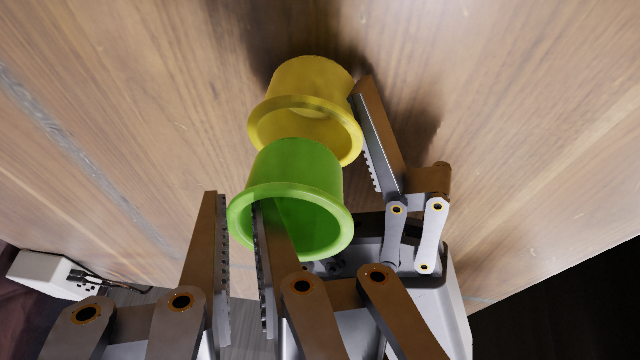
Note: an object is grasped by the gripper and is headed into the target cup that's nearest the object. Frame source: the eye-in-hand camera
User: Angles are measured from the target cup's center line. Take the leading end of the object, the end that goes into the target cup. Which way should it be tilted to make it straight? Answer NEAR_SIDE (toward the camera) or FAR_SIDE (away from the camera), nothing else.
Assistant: NEAR_SIDE
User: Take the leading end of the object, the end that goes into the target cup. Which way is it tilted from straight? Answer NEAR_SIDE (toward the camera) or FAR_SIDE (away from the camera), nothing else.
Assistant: FAR_SIDE
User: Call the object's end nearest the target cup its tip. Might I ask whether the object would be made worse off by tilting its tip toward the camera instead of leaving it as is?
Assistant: No
